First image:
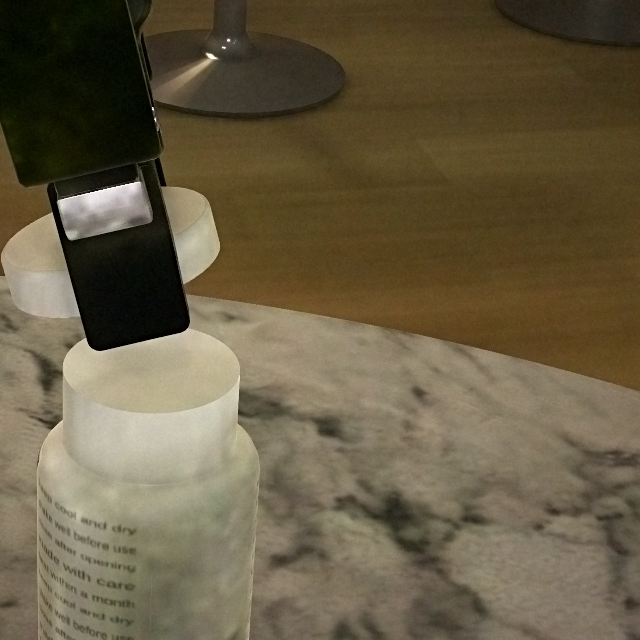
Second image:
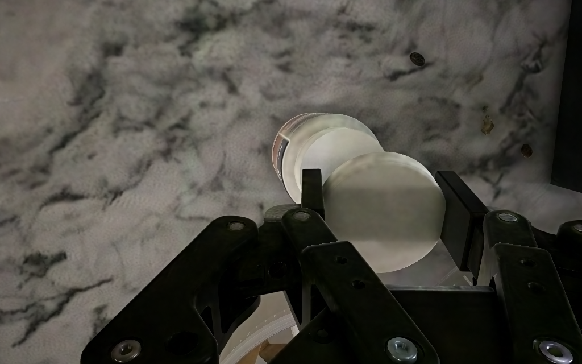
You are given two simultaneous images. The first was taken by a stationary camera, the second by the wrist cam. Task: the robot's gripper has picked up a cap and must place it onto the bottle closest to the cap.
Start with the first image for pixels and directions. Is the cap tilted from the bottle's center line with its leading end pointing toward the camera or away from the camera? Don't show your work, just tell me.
toward
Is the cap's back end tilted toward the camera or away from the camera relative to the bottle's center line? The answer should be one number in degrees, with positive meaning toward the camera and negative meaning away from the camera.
-6
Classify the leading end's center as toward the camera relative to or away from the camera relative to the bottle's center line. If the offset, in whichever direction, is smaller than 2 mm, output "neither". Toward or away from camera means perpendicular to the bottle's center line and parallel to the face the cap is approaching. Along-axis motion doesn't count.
toward
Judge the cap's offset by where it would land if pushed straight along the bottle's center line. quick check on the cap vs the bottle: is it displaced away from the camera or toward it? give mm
toward the camera, 6.5 mm
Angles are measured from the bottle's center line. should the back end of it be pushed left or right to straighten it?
right
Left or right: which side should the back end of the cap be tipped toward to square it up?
Right
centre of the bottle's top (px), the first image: [151, 366]
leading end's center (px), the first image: [116, 271]
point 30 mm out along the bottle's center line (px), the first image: [154, 249]
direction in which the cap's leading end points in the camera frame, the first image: [0.21, 0.89, 0.39]
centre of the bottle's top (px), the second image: [345, 175]
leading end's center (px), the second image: [377, 207]
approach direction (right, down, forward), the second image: [-0.11, -0.17, 0.98]
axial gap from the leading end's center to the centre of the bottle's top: 27.8 mm
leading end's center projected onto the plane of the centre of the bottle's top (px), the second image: [358, 193]
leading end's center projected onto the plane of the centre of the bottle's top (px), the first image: [115, 379]
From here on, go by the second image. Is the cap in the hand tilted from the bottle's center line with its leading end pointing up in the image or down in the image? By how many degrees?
up, 16 deg
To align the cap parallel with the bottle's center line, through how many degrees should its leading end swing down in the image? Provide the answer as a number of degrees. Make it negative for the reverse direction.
16
